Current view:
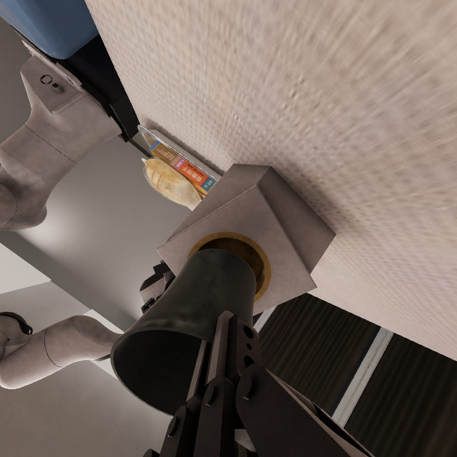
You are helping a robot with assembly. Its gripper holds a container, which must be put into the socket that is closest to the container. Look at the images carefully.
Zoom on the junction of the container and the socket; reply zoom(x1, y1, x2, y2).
zoom(110, 220, 320, 430)
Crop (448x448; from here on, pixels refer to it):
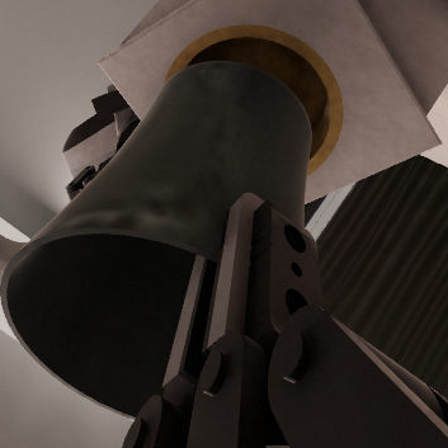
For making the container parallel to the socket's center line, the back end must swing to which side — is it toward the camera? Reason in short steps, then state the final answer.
If it were straight, the container would be seen about 33° from end-on
It's seen about 41° from end-on
Its back end leans 41 - 33 = 8° away from the camera, so its leading end points toward the camera
Answer: yes
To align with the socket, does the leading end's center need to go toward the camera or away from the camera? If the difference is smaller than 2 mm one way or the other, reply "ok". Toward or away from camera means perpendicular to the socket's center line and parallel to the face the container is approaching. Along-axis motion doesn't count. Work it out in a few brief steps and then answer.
Leading end at (230, 129), socket at (250, 112)
Gap along the axis ≈ 8.1 mm
Pushed straight in, it lands at (233, 121)
Its miss has a component of 13.0 px away from the camera
Scale that way ≈ 1.69 px/mm
Offset = 13.0 / 1.69 = 7.7 mm
Answer: toward
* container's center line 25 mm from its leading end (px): (218, 165)
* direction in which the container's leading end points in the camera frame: [0.16, -0.38, 0.91]
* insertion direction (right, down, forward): [0.11, -0.27, 0.96]
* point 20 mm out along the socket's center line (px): (244, 133)
